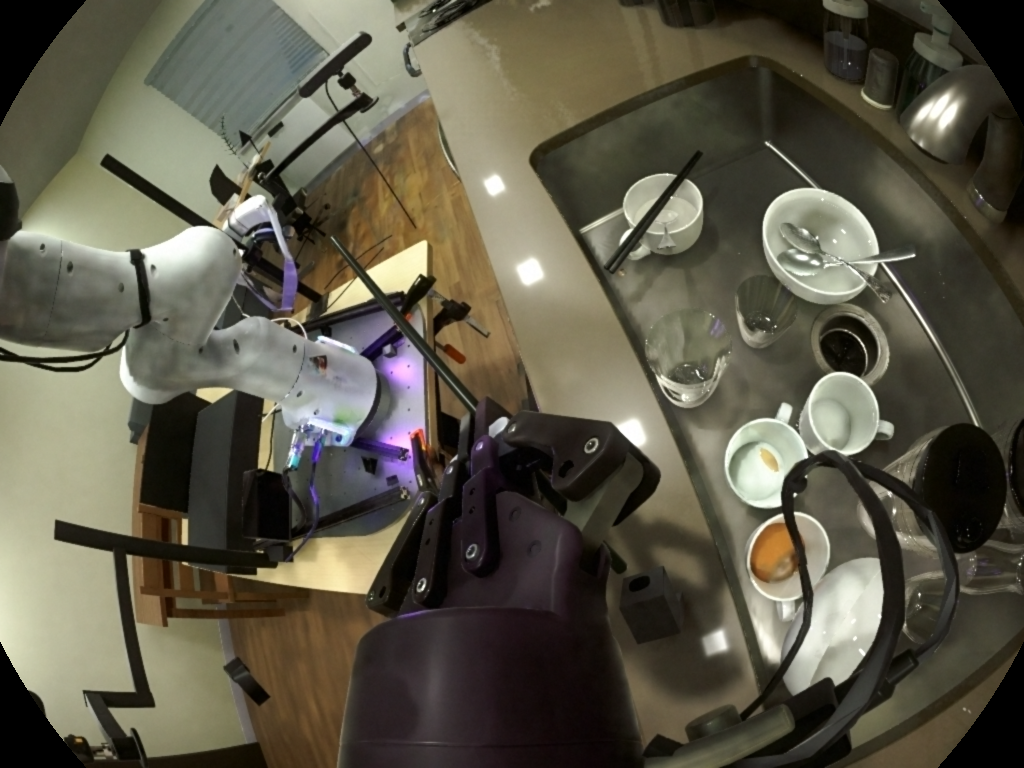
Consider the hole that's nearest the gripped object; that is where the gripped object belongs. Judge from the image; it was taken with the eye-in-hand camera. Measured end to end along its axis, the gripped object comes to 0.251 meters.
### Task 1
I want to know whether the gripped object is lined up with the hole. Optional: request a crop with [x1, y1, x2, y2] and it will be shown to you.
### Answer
[590, 520, 690, 620]
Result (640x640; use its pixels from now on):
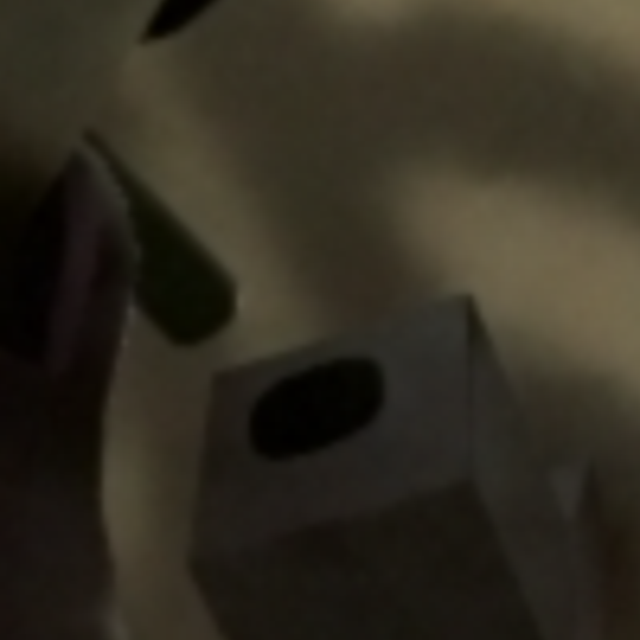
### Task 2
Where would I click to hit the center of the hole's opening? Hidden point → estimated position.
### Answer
(317, 406)
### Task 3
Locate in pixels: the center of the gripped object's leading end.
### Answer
(211, 320)
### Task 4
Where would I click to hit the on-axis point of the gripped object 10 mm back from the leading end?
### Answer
(143, 248)
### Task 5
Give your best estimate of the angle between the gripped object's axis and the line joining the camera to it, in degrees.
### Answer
61 deg
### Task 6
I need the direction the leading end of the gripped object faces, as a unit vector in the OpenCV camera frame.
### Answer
[0.66, 0.75, -0.03]
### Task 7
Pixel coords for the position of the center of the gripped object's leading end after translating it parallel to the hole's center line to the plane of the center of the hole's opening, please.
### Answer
(268, 438)
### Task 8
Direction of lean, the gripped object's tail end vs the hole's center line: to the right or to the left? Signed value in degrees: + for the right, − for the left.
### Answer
-15
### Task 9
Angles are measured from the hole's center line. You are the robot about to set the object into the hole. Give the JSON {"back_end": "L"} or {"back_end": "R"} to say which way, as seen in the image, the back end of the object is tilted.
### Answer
{"back_end": "L"}
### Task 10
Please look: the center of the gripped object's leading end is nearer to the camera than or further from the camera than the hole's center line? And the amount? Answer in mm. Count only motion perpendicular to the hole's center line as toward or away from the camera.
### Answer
nearer, 1 mm
